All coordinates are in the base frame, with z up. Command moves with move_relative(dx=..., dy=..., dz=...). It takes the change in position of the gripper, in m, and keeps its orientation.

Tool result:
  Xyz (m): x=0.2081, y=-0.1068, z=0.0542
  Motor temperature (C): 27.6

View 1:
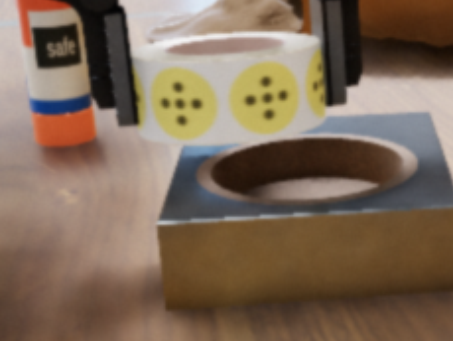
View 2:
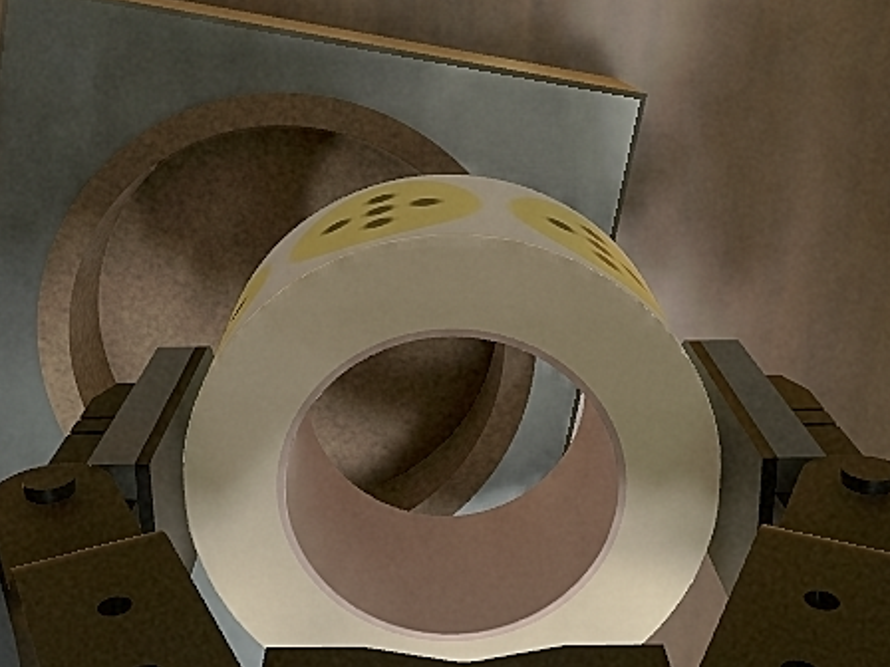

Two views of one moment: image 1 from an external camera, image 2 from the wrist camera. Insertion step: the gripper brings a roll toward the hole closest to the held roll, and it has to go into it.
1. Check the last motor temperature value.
27.6 C
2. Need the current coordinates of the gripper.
x=0.2081, y=-0.1068, z=0.0542
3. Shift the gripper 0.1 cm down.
move_relative(dx=0.0000, dy=0.0000, dz=-0.0010)
